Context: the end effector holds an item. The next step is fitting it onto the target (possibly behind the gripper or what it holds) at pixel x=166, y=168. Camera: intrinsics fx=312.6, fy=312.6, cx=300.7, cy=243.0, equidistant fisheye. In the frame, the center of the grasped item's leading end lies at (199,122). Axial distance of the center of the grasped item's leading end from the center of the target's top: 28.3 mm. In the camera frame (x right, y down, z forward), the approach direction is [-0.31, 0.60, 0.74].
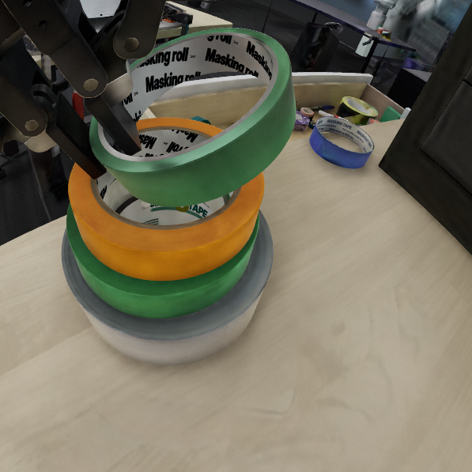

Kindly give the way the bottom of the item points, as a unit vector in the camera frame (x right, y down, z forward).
[0.07, 0.37, 0.93]
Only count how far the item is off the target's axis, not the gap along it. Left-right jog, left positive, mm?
14.4 mm
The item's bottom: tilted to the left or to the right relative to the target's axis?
Right
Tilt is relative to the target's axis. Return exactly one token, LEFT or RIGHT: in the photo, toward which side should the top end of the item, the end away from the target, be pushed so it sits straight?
RIGHT
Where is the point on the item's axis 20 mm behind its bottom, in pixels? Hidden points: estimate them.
(185,91)
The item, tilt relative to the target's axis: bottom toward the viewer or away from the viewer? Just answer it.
Away
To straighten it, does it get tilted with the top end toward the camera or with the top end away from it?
Top away
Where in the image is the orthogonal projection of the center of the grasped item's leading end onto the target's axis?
(169,122)
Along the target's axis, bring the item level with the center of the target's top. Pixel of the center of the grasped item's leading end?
(193,167)
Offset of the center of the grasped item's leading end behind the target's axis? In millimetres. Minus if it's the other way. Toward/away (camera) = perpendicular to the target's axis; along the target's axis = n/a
1.4
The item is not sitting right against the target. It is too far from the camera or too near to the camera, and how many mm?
Too far from the camera, by 1.4 mm.
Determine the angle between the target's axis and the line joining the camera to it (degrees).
50°
